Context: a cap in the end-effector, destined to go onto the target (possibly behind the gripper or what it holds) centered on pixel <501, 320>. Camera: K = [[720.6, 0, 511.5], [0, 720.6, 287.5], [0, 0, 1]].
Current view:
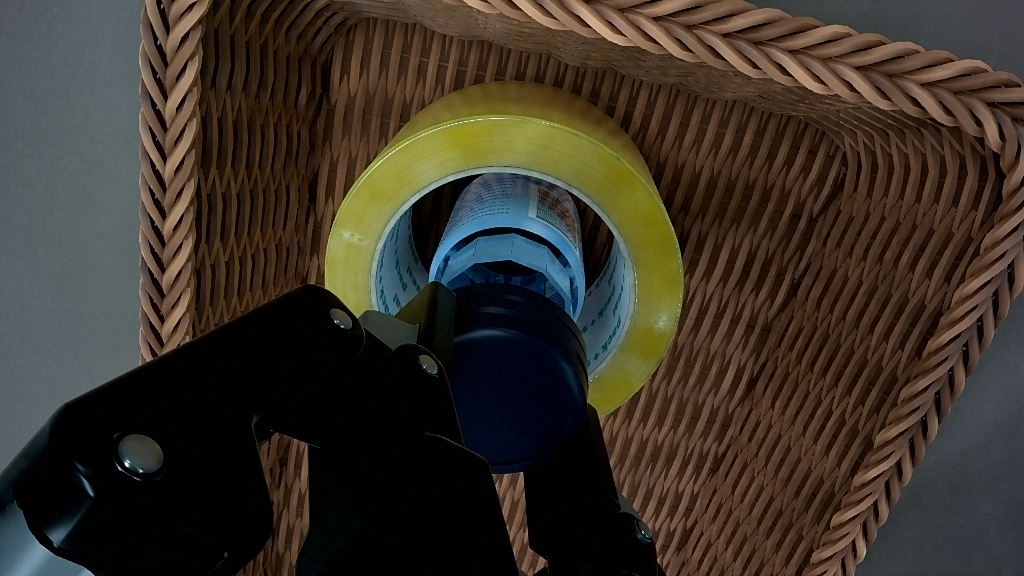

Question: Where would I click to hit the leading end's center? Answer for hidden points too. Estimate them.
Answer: (497, 356)
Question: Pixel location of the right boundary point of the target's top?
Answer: (572, 331)
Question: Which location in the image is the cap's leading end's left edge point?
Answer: (408, 343)
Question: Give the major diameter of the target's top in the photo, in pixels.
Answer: 142 px
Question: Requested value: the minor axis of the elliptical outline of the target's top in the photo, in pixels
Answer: 124 px
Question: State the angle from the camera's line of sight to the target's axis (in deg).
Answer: 28 degrees
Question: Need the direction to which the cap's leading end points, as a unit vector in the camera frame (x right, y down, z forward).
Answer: [0.08, -0.54, 0.84]
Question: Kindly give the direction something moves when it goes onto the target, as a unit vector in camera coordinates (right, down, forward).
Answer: [0.06, -0.42, 0.91]
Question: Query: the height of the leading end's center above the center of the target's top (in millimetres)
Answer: 19.2 mm
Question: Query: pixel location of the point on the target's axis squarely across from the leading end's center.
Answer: (496, 356)
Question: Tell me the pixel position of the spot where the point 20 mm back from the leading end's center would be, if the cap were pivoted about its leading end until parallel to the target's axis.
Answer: (490, 401)
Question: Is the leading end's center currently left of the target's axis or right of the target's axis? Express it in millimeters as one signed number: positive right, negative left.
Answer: +0.3
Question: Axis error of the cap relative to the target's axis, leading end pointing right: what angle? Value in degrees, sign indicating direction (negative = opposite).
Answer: 0
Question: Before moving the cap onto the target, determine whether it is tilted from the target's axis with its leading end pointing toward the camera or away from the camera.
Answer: toward
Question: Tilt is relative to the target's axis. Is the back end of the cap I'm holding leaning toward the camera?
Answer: No.
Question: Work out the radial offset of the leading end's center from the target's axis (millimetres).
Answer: 0.3 mm
